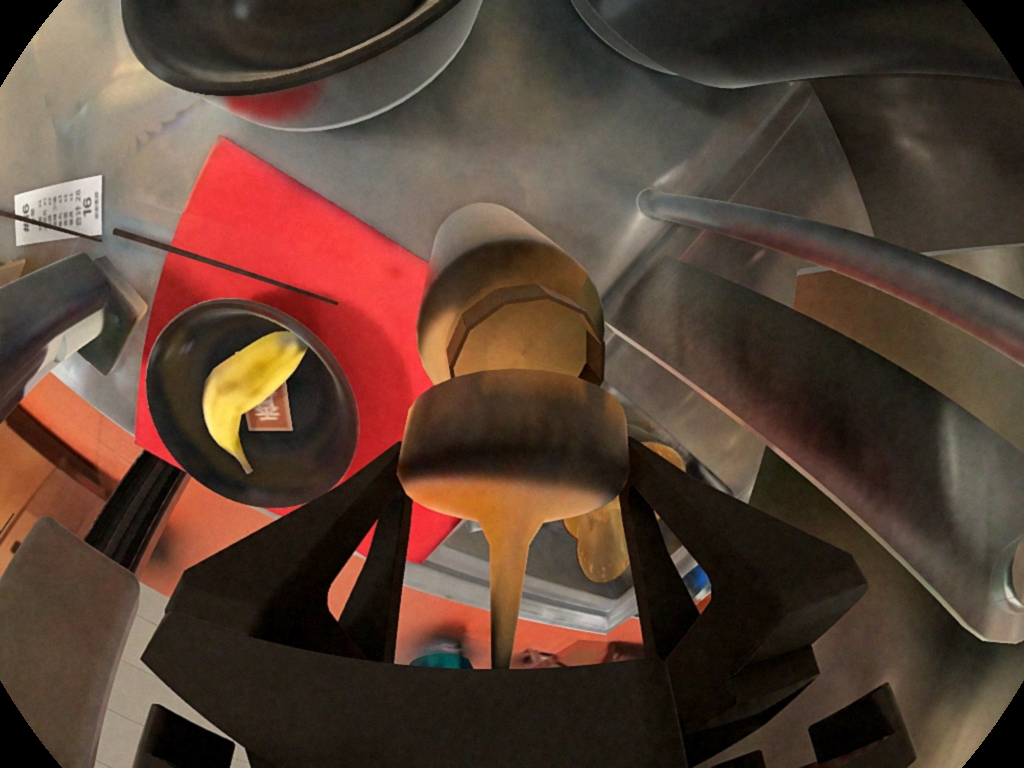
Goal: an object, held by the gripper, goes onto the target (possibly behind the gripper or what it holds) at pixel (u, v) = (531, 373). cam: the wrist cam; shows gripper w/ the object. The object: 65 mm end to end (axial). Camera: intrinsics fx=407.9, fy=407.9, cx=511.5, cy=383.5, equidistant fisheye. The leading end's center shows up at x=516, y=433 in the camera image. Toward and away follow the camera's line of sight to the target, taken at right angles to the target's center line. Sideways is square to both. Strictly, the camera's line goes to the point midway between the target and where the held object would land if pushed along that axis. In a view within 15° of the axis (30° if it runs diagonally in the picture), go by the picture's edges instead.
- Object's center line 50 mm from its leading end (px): x=517, y=617
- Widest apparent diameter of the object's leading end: 219 px
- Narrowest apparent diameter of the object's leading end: 104 px
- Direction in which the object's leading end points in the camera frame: [0.00, -0.83, 0.56]
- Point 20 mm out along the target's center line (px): x=548, y=403

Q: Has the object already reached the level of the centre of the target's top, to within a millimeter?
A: No
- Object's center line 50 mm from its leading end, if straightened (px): x=574, y=579
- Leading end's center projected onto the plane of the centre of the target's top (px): x=499, y=387

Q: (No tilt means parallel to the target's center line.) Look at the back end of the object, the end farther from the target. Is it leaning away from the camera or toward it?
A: Away

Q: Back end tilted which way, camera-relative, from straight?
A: Away from the camera.

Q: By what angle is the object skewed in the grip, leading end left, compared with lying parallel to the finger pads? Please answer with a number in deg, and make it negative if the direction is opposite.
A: -1

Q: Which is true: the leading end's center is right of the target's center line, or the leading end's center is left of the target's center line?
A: Left

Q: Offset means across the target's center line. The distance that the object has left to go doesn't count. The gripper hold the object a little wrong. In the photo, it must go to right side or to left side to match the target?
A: Right side

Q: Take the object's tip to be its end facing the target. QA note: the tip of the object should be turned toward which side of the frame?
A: Left
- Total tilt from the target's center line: 30 degrees
